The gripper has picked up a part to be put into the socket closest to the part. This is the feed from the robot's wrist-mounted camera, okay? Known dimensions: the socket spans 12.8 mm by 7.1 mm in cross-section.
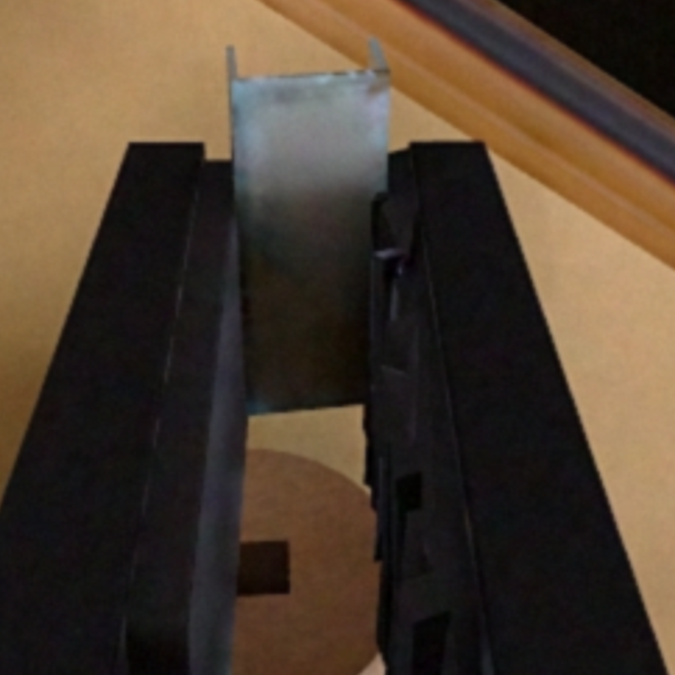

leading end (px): (309, 385)
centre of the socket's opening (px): (227, 569)
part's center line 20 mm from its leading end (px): (307, 200)
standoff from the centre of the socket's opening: 25 mm
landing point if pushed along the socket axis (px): (312, 584)
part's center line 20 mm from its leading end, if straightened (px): (305, 192)

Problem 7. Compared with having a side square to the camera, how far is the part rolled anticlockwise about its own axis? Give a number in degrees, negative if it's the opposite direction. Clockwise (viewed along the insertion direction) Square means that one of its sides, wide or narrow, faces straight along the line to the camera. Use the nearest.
7

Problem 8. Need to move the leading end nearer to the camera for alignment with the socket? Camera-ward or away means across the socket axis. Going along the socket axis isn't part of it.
no

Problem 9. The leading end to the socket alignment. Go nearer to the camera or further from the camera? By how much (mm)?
3 mm further

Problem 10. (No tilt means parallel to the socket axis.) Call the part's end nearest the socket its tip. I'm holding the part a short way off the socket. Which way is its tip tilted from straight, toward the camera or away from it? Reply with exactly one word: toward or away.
away

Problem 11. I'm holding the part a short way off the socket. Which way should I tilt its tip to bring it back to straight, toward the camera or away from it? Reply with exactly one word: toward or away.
toward

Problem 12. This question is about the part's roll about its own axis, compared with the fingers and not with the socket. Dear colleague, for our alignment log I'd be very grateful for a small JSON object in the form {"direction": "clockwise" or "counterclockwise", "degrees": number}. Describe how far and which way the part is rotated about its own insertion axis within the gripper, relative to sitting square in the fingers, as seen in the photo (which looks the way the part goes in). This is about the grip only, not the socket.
{"direction": "counterclockwise", "degrees": 7}

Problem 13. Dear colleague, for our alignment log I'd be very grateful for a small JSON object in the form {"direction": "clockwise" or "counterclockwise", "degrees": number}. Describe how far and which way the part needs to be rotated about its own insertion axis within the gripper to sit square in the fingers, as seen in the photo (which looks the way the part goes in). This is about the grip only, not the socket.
{"direction": "clockwise", "degrees": 7}

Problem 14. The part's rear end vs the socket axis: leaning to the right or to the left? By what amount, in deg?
0°
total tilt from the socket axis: 4°
